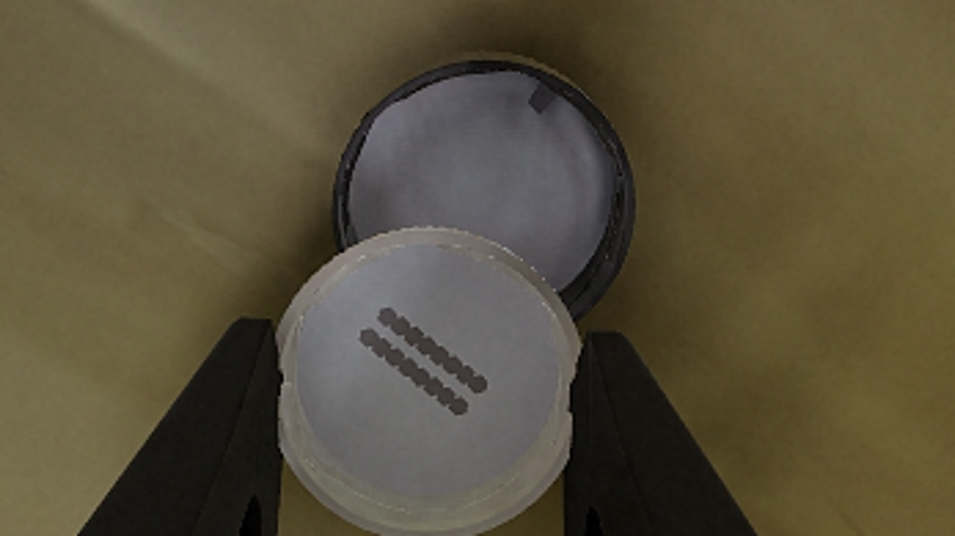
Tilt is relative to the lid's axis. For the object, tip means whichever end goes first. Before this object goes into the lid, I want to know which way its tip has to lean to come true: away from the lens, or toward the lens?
Toward the lens
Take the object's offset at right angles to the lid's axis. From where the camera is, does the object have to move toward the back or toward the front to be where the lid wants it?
front
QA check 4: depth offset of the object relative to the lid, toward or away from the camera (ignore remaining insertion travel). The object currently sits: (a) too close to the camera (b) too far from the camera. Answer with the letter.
b
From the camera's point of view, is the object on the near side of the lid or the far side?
The far side.
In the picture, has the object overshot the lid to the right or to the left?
It has overshot to the left.
